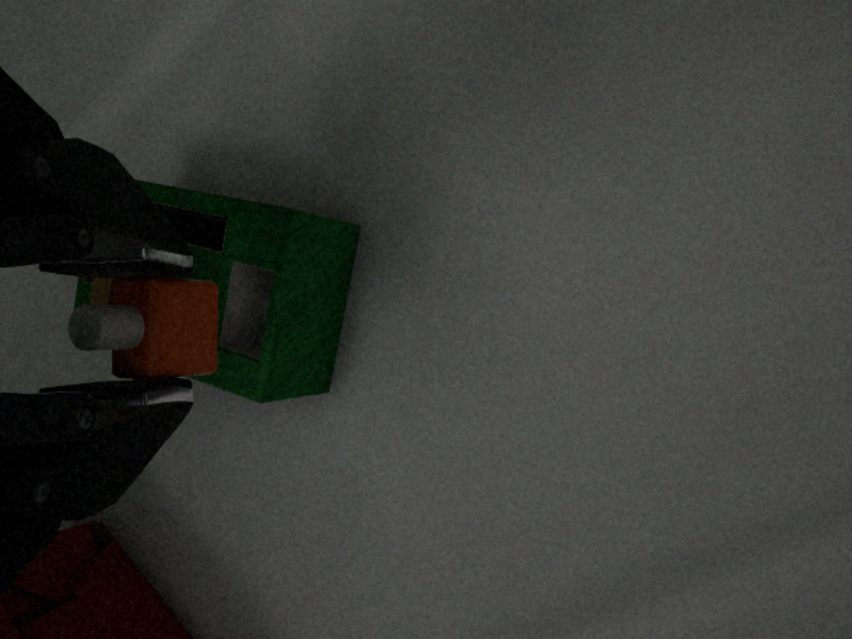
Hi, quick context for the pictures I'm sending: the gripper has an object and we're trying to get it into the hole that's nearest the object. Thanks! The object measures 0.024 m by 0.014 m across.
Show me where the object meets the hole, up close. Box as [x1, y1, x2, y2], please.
[0, 150, 410, 560]
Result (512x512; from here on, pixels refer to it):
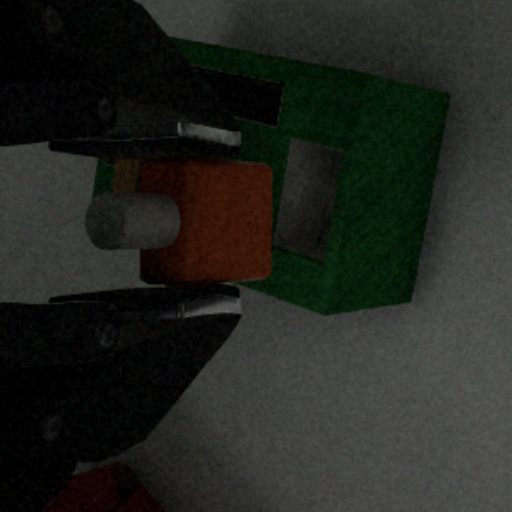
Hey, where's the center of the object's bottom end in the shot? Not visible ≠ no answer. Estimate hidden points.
[251, 220]
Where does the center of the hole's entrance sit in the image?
[305, 198]
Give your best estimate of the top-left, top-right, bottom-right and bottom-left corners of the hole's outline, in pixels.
[288, 136], [342, 149], [321, 262], [269, 245]
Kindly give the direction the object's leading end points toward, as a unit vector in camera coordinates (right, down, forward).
[0.38, 0.01, 0.93]
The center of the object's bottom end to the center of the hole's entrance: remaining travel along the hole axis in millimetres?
20 mm
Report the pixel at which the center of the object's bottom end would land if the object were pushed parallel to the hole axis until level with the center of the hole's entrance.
[315, 220]
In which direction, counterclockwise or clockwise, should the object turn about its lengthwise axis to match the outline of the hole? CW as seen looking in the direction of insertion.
Clockwise
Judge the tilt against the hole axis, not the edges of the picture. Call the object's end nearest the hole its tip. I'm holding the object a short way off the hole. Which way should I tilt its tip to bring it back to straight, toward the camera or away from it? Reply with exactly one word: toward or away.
toward
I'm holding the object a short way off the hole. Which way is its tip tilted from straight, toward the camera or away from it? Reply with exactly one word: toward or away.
away
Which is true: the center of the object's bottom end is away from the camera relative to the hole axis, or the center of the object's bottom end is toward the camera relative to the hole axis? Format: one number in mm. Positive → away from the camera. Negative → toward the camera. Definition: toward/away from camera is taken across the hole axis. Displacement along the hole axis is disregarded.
-3
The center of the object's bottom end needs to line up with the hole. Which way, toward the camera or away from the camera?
Away
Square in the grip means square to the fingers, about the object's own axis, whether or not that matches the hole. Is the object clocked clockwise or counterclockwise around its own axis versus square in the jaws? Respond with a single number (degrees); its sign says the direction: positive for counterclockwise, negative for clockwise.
-1.2
